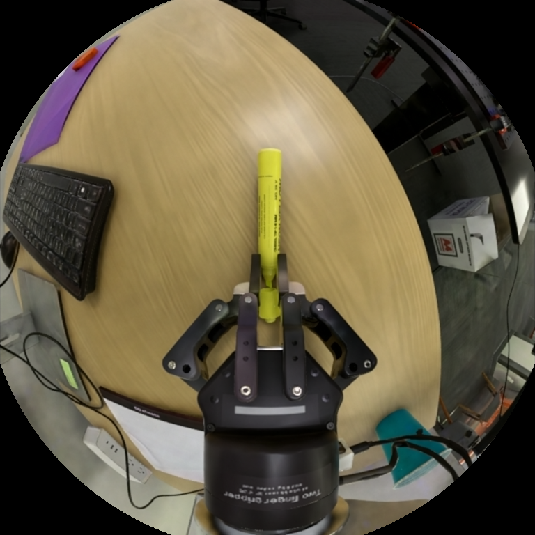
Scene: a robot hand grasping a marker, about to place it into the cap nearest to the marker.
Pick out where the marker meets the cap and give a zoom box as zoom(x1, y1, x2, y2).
zoom(230, 240, 330, 340)
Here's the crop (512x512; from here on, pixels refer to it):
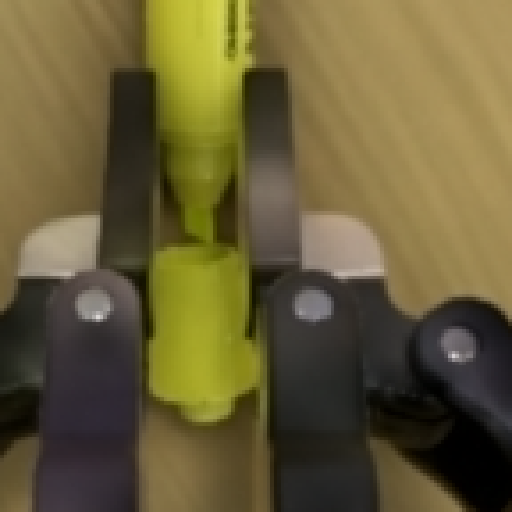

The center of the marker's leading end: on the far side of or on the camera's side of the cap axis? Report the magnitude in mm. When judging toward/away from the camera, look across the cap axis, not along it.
Unclear from this view: somewhere between 4.0 mm to the camera's side and 7.0 mm to the far side. A closer look or another angle would help.

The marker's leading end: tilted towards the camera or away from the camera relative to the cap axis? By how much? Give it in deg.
Away, 12°

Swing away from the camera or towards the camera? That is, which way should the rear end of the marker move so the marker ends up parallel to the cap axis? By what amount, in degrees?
Away, 12°

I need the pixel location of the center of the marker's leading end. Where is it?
[203, 241]

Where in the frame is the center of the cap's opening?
[192, 255]

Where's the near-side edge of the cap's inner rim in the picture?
[192, 266]

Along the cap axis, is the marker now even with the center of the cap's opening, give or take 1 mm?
Yes

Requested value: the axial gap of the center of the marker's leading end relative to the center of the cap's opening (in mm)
0.9 mm

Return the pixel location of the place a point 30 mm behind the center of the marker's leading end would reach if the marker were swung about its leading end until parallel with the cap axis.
[187, 64]

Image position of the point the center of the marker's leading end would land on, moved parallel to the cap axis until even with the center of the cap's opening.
[204, 246]

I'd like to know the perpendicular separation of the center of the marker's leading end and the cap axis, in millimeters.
5.7 mm
